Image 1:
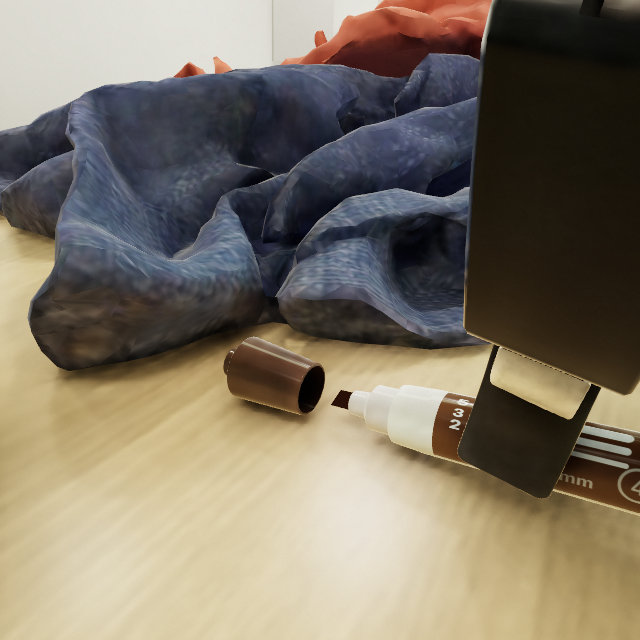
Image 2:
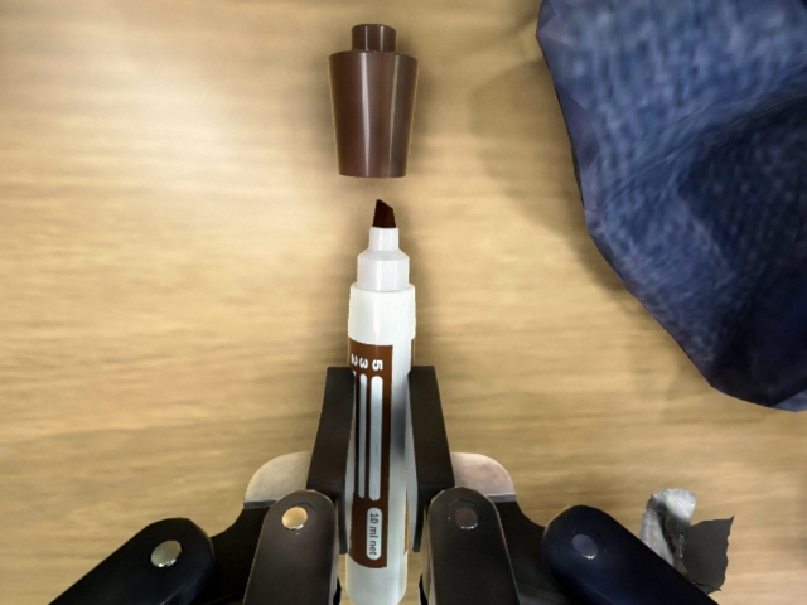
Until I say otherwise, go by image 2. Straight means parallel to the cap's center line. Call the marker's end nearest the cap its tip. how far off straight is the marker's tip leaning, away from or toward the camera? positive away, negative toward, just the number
+6°

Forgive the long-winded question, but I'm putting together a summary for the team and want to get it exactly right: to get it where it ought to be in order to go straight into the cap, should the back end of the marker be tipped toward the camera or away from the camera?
Away

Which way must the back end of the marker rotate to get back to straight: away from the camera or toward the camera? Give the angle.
Away from the camera, 6°

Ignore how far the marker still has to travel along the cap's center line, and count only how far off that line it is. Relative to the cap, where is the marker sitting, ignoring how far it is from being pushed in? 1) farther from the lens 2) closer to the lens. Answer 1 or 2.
1

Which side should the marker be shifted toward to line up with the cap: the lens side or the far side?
the lens side

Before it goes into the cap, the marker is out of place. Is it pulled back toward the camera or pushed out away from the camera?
Pushed out

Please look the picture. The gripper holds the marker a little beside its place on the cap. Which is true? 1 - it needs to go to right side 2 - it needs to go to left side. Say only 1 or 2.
2

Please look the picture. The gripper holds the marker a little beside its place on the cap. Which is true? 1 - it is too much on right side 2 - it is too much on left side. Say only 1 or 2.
1

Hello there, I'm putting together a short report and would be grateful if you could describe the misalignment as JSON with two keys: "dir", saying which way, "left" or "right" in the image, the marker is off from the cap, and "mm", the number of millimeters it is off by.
{"dir": "right", "mm": 3}
